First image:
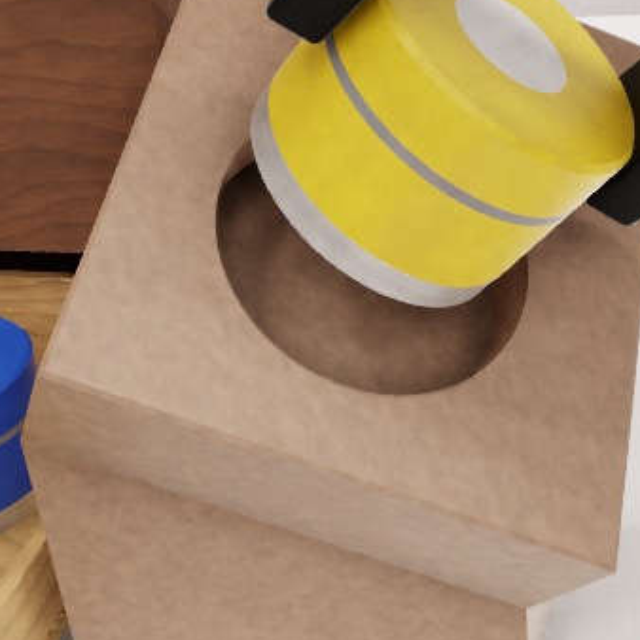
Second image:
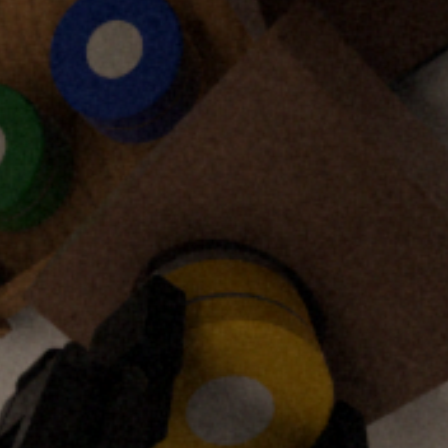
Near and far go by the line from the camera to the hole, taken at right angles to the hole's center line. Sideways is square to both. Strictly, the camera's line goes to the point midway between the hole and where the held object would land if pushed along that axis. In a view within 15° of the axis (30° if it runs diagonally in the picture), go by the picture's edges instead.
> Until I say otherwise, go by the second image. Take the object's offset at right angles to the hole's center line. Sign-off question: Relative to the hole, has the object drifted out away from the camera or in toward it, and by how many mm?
In toward the camera, 4.1 mm

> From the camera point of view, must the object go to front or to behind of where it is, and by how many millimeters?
To behind, 4.1 mm

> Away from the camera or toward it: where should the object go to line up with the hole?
Away from it

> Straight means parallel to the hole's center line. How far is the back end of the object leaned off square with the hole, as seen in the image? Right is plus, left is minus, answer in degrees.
18.4°

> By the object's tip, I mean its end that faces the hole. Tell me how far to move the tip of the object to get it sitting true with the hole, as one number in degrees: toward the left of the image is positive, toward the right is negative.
-18.4°

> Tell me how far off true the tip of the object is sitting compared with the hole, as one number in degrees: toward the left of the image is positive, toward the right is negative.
18.4°

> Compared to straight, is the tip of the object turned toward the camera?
No

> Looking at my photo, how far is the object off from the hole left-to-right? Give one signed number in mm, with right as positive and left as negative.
-1.8 mm

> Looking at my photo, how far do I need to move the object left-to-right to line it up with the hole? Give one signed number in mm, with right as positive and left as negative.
+1.8 mm

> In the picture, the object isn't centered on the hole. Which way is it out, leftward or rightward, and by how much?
Leftward, 1.8 mm
